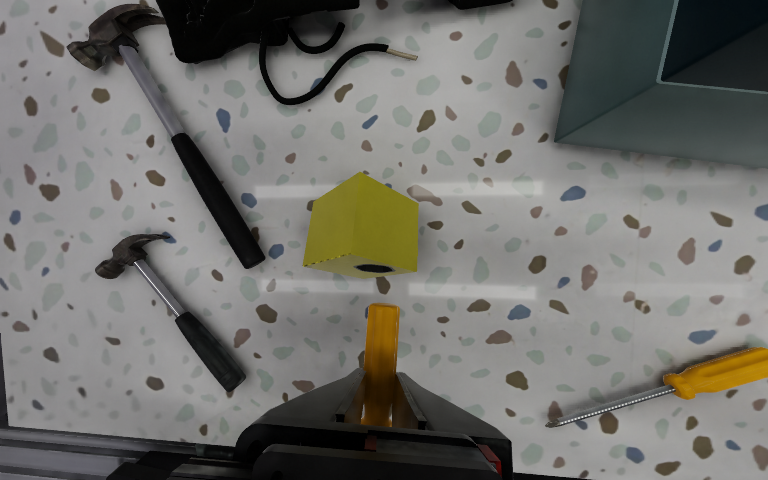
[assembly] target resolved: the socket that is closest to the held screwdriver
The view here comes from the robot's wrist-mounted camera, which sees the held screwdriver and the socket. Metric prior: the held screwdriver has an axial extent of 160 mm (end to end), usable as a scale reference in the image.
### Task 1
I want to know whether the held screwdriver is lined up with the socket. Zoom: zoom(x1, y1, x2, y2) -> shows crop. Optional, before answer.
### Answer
zoom(260, 220, 510, 470)
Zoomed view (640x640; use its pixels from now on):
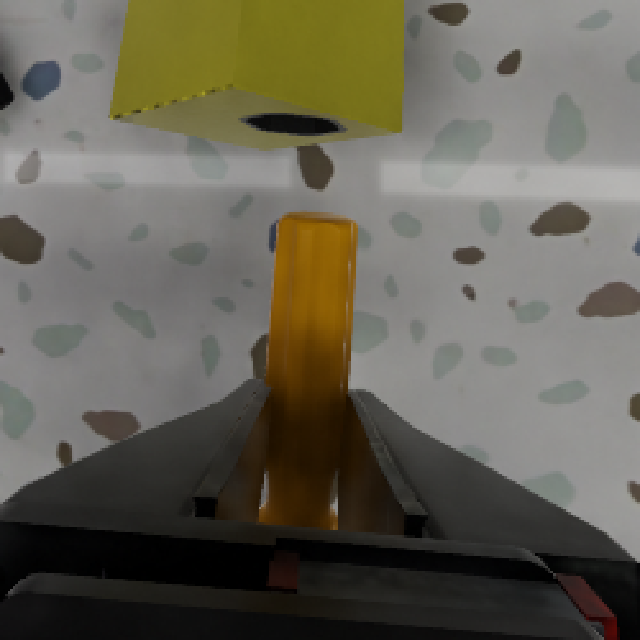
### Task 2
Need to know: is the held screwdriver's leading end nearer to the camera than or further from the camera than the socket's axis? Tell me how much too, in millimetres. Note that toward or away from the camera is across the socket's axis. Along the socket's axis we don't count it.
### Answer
Unclear from this view: probably between 13.0 mm nearer and 0.0 mm. A closer look or another angle would help.
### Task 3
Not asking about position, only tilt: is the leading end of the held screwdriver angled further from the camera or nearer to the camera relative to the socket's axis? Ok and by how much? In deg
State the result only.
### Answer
Nearer, 11°
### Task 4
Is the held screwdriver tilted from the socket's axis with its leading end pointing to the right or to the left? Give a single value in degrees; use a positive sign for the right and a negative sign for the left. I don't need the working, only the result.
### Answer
0
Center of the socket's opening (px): (293, 125)
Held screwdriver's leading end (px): (318, 214)
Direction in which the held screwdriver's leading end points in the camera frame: [0.07, -0.99, 0.14]
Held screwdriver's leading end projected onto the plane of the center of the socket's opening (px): (324, 124)
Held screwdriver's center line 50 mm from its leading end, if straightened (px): (302, 476)
